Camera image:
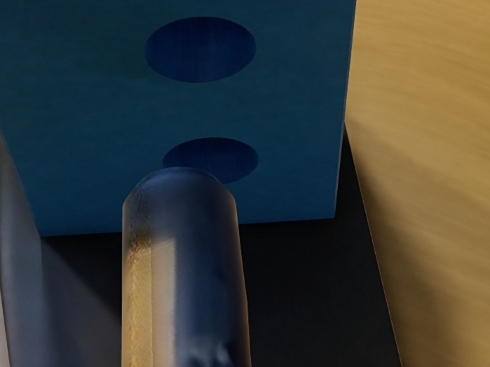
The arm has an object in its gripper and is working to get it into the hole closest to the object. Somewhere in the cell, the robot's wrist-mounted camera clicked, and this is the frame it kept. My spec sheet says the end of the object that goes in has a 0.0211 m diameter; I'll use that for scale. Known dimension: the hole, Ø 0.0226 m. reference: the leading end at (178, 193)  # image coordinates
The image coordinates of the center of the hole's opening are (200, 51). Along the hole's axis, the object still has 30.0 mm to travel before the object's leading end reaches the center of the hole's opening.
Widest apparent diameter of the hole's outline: 113 px
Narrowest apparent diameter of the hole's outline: 66 px
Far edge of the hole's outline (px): (201, 82)
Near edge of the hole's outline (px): (199, 16)
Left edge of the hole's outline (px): (143, 53)
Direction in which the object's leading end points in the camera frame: [-0.04, -0.69, 0.73]
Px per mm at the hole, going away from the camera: 2.9
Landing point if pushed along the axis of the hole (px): (173, 61)
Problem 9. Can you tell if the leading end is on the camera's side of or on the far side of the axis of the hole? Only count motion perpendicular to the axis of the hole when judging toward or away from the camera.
Far side
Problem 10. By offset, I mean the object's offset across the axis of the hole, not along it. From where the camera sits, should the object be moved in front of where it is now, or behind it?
in front
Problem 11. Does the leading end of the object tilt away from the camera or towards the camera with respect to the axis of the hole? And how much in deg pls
Away, 10 degrees
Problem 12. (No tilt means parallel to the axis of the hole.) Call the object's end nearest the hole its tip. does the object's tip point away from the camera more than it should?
yes
